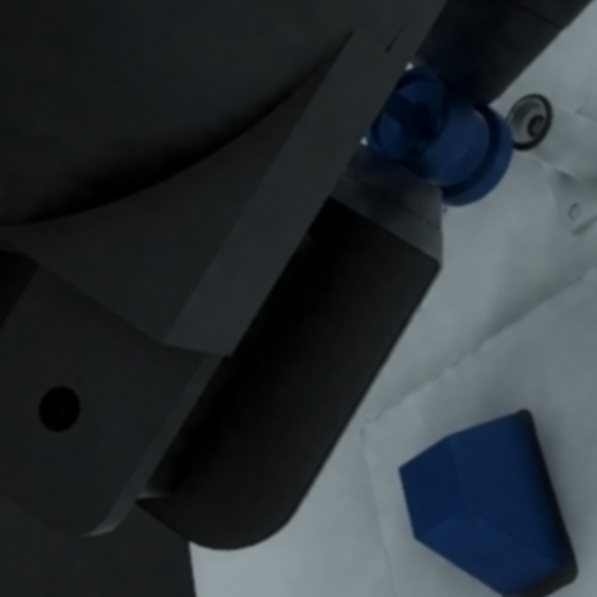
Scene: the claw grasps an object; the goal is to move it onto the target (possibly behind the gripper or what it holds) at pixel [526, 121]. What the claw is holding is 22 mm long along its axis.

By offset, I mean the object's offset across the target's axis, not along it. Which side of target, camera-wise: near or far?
Far.
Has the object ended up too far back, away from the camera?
Yes
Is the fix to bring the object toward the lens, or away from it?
Toward the lens, 1.3 mm.
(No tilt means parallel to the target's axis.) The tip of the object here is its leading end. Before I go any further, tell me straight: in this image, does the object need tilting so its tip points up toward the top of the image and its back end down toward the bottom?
Yes
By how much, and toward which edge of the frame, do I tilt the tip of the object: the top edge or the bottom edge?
7° toward the top edge
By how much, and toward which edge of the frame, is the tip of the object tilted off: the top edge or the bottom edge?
7° toward the bottom edge
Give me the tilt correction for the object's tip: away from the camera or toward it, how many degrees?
Toward the camera, 7°
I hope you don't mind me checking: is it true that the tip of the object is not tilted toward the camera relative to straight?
Yes
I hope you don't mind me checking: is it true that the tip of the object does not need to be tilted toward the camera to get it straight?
No
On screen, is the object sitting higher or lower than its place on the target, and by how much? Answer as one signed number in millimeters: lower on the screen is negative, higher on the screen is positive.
-8.0 mm
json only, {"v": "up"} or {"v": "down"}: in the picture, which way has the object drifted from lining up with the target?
{"v": "down"}
